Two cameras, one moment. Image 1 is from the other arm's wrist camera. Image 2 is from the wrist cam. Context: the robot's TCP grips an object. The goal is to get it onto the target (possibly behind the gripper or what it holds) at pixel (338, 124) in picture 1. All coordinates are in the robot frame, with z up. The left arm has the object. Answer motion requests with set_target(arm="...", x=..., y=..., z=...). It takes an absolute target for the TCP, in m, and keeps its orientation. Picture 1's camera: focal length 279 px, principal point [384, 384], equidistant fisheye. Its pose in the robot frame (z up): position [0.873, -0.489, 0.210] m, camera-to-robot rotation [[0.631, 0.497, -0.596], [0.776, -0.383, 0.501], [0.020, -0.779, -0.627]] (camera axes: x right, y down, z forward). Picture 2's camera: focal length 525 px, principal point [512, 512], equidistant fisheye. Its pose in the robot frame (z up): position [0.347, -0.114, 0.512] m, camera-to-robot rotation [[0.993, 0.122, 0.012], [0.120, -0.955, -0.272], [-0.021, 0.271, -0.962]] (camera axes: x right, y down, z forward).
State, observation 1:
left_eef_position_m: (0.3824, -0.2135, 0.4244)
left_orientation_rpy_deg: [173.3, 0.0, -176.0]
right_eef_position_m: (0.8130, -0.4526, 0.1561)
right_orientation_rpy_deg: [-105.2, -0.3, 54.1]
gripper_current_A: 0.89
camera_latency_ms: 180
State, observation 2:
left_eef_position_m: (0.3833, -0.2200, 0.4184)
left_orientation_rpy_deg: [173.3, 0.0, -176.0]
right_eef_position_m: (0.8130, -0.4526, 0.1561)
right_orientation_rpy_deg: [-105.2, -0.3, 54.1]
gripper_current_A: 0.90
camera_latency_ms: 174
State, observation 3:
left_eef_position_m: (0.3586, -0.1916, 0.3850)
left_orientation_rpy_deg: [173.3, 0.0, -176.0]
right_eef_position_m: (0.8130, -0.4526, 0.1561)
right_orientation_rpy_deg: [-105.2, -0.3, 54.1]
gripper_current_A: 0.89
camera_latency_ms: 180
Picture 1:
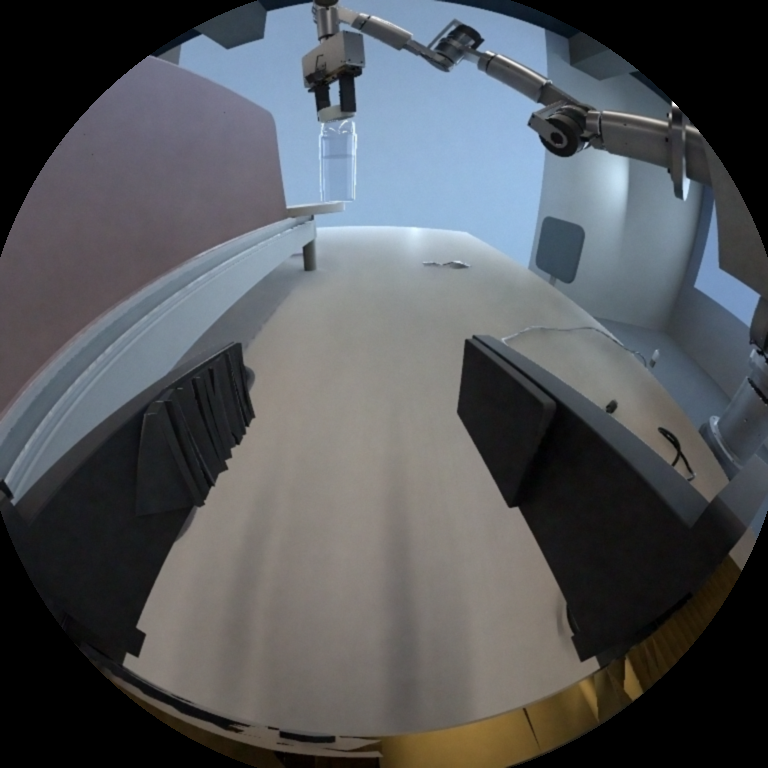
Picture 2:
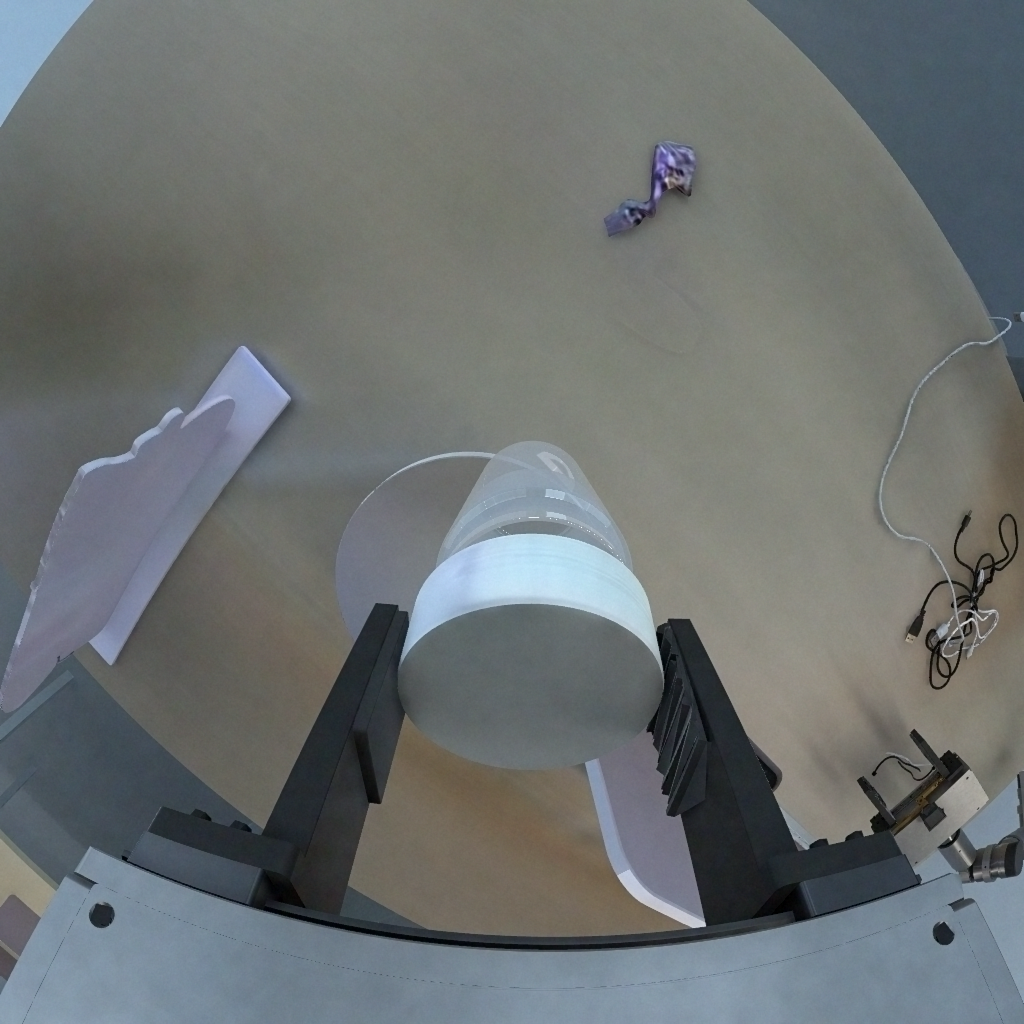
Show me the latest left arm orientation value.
[173.3, 0.0, -176.0]

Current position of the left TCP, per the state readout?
(0.3586, -0.1916, 0.3850)

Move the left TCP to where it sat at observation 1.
set_target(arm="left", x=0.3824, y=-0.2135, z=0.4244)
